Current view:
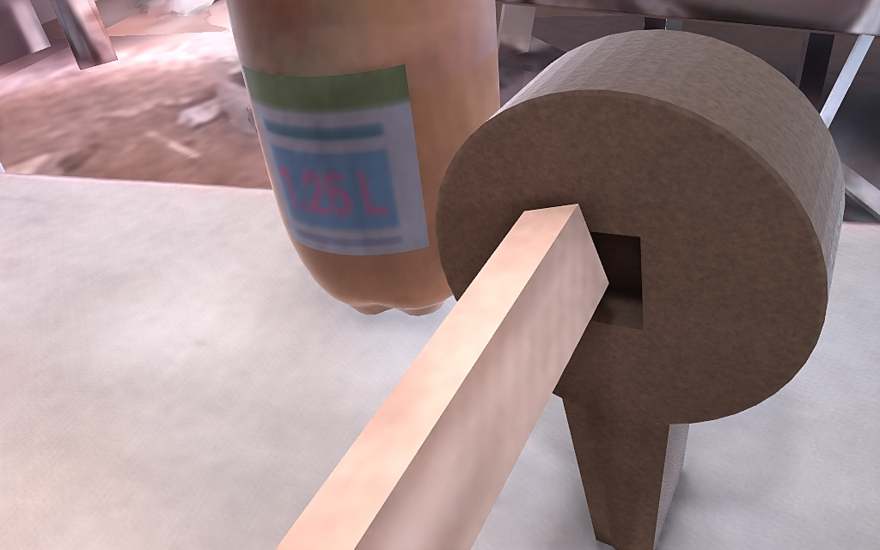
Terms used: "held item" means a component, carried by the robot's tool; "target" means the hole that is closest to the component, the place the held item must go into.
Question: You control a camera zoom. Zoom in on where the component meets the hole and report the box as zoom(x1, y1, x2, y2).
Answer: zoom(380, 70, 820, 510)
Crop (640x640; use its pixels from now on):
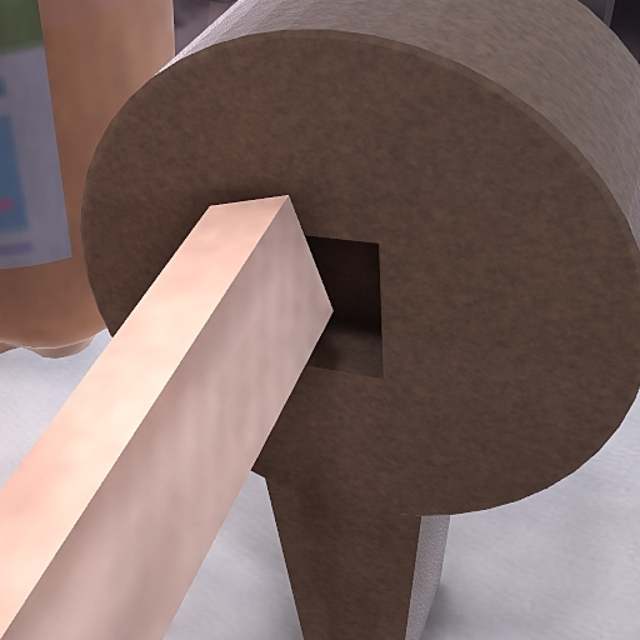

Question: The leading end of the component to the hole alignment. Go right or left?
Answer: Right

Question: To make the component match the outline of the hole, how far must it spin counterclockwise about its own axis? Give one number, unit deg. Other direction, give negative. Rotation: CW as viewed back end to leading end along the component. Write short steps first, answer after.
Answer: Across its leading end, its midline runs from (248, 200) to (294, 313)
Matched to the hole, that would run from (264, 200) to (278, 312)
So it's rolled about 14° counterclockwise
=> -14

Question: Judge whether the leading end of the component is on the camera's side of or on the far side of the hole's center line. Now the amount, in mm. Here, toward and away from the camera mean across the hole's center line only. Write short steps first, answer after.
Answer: Leading end at (271, 258), hole at (325, 306)
Gap along the axis ≈ 1.9 mm
Pushed straight in, it lands at (276, 251)
Its miss has a component of 21.5 px towards the camera
Scale that way ≈ 5.59 px/mm
Offset = 21.5 / 5.59 = 3.8 mm
=> Camera's side, 3.8 mm

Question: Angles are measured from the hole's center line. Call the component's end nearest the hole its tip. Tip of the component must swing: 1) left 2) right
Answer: 2

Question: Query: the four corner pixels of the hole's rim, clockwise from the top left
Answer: (265, 231), (378, 243), (383, 379), (279, 360)

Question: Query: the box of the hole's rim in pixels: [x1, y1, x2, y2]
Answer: [265, 231, 383, 379]

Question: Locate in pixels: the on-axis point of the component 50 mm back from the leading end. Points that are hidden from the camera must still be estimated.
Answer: (103, 529)

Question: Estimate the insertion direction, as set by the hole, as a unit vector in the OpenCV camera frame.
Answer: [0.49, -0.55, 0.68]

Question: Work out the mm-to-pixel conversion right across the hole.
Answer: 7.3

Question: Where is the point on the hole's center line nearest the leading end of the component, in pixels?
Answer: (320, 313)

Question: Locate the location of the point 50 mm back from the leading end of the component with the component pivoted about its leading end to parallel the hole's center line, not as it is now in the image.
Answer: (96, 510)
